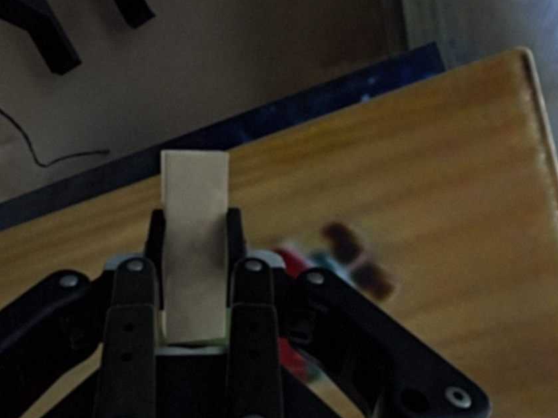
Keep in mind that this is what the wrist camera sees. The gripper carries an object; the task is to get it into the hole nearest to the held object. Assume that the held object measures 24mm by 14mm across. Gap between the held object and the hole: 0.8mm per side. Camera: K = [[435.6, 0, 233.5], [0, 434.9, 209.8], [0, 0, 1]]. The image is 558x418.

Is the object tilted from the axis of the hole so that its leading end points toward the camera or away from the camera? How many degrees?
away, 2°
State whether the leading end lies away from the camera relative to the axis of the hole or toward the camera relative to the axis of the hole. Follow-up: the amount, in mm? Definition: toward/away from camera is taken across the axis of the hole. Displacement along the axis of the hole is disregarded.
0 mm
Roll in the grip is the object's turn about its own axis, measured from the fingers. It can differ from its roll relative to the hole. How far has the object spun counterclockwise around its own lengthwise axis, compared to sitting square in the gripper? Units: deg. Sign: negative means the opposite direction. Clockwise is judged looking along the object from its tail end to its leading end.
+11
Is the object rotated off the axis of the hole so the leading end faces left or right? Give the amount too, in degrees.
0°
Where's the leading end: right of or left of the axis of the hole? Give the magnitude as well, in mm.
0 mm
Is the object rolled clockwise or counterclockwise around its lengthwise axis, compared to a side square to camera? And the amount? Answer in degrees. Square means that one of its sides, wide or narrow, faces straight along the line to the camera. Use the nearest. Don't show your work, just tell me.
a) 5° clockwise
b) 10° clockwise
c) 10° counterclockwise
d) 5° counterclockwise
c
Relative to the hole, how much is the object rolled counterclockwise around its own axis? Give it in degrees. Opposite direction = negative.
+18
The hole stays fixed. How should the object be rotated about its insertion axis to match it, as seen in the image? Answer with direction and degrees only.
clockwise 18 degrees
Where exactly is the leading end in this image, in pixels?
[193, 333]
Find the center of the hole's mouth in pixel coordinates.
[194, 353]
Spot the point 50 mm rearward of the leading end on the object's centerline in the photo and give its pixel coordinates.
[193, 215]
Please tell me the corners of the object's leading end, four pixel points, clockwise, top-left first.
[162, 328], [217, 323], [225, 338], [165, 344]
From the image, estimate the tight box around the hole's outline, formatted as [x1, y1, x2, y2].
[159, 343, 225, 363]
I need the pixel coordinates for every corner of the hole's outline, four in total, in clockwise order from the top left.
[167, 343], [225, 346], [223, 363], [159, 361]
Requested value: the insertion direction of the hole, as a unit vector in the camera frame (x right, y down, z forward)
[-0.01, 0.99, 0.14]
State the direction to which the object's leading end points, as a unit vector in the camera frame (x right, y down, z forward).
[-0.02, 0.99, 0.17]
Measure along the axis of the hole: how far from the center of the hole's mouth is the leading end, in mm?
9 mm
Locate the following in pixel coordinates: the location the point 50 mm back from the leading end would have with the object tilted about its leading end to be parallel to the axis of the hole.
[193, 214]
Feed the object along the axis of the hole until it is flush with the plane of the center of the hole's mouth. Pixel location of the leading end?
[193, 353]
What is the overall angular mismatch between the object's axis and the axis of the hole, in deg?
2°
